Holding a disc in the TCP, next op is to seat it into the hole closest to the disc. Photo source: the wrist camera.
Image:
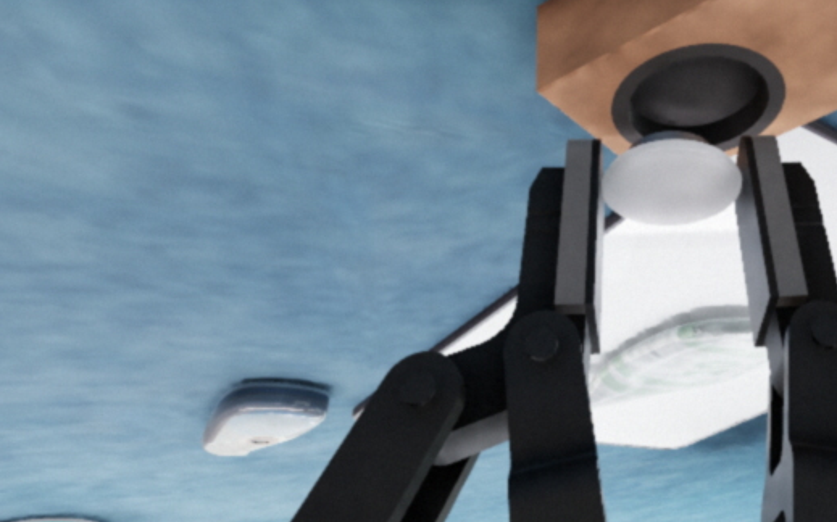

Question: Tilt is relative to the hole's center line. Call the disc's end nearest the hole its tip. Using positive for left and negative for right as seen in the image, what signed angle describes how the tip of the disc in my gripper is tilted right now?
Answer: -4.0°
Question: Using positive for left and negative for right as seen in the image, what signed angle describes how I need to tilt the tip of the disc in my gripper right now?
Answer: 4.0°
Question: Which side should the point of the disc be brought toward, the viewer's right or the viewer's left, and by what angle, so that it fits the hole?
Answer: The viewer's left, 4.0°
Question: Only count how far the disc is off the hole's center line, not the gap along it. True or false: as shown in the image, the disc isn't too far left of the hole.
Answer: False
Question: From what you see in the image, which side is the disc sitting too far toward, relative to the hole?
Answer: The left
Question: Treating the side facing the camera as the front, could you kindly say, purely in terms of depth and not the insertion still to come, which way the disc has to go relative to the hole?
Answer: Toward the back
